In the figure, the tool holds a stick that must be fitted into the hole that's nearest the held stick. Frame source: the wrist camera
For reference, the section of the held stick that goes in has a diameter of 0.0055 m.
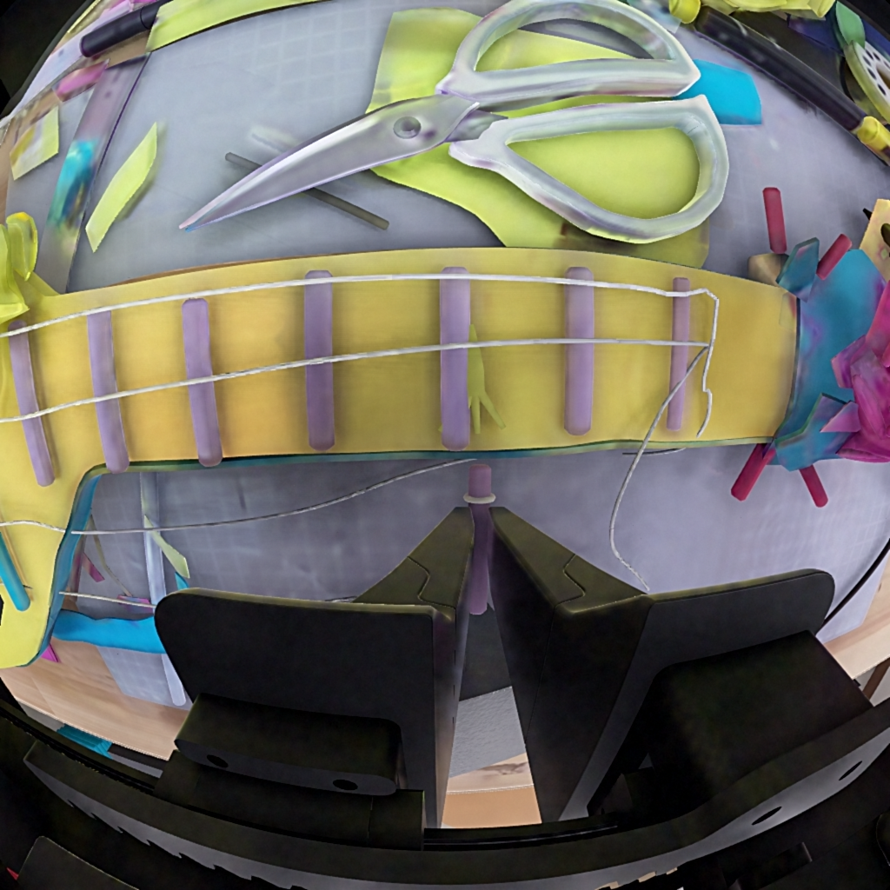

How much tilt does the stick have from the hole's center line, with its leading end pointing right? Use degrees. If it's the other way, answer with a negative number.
0.8
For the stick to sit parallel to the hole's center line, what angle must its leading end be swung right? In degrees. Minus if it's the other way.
-0.8
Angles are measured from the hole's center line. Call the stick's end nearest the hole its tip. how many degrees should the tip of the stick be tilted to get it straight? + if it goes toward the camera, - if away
-7.7°
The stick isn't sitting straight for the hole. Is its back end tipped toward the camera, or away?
Away
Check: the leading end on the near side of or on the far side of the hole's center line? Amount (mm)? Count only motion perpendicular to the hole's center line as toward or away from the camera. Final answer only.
Far side, 2.5 mm
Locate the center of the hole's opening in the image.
(457, 663)
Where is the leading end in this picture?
(476, 610)
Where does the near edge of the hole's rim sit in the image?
(456, 673)
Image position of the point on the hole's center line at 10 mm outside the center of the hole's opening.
(458, 637)
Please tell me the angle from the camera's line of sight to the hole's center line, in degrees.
45.9°
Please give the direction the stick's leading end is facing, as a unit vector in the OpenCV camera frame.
[0.00, 0.99, 0.13]
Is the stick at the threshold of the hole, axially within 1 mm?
No
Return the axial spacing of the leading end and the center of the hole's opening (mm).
17.8 mm
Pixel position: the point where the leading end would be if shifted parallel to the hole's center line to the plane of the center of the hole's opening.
(473, 658)
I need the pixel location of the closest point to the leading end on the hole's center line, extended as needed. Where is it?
(459, 615)
